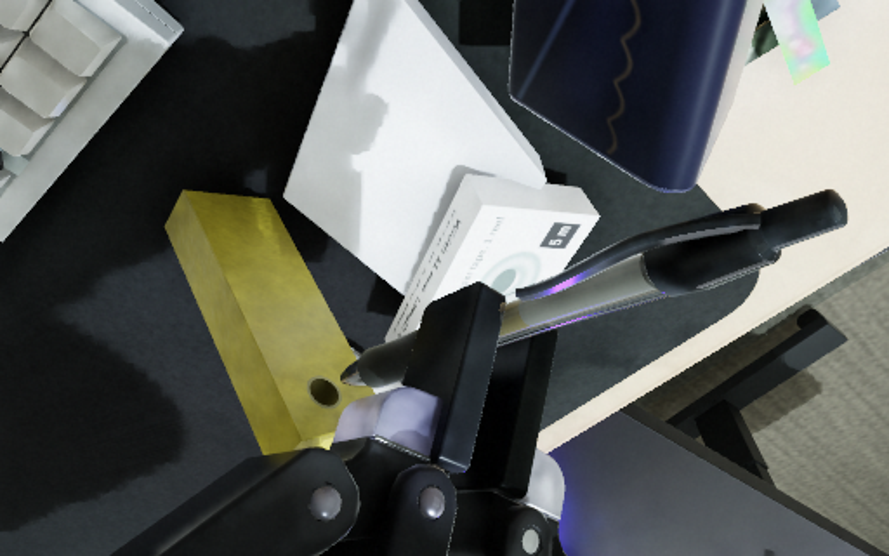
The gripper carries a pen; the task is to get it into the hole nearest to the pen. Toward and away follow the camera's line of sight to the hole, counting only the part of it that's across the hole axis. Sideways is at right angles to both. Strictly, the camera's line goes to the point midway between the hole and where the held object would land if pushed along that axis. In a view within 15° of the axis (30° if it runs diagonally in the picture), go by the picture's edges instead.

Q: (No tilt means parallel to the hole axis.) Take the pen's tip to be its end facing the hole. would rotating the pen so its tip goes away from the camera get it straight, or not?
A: no
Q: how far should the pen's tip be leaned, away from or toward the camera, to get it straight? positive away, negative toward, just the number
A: -23°
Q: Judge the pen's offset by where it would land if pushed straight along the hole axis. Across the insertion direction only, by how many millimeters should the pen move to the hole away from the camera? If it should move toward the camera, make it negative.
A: -3 mm
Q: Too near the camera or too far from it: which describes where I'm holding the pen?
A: Too far from it.
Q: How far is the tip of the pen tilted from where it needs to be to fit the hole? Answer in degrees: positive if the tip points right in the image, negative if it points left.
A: -14°
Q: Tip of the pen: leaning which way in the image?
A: Left
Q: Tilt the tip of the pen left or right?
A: Right
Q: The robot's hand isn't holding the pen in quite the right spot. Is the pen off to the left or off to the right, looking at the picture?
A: It's off to the right.
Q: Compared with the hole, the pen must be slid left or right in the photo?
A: Left
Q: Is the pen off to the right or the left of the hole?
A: It's off to the right.
